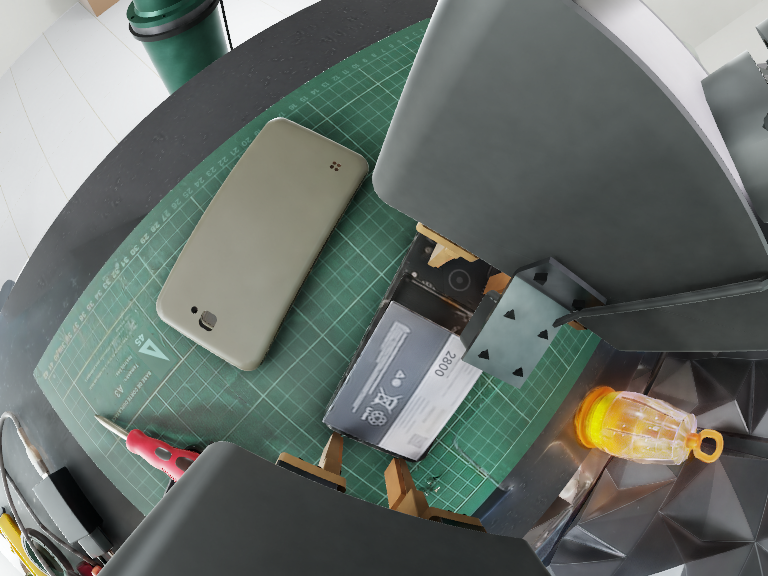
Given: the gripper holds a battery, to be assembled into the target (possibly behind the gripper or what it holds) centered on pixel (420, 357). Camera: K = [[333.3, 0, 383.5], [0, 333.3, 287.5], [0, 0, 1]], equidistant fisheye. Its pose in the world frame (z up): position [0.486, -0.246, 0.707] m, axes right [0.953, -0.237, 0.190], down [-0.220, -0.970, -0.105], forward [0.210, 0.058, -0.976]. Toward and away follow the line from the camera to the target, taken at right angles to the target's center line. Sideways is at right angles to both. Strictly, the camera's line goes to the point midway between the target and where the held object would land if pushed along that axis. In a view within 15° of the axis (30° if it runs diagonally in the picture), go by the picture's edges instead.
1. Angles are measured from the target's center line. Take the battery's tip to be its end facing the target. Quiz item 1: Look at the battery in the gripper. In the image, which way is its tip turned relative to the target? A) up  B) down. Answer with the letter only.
A

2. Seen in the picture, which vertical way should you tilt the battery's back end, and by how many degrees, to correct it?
Up, 20°

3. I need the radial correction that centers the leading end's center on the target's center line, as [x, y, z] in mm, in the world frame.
[16.6, 10.8, 0.0]

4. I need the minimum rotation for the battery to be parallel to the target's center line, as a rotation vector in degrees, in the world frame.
[-14, 14, 0]

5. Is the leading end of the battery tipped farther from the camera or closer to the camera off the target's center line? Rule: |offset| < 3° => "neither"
neither

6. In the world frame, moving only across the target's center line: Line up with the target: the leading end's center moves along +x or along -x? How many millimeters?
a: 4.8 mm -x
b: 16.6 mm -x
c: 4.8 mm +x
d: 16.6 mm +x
d

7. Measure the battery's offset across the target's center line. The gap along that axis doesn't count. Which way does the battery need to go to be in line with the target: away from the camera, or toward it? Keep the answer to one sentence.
It needs to go away from the camera.

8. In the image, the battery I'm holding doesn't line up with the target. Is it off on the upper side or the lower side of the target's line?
lower

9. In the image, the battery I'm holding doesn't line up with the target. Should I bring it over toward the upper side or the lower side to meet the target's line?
upper
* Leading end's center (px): [405, 389]
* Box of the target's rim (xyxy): [340, 270, 490, 438]
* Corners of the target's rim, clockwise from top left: [404, 270], [490, 319], [433, 438], [340, 396]
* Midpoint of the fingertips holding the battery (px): [365, 455]
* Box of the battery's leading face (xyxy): [322, 298, 492, 459]
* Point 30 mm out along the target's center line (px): [438, 363]
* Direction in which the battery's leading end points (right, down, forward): [0.00, -0.18, 0.98]
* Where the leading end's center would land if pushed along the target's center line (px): [397, 383]
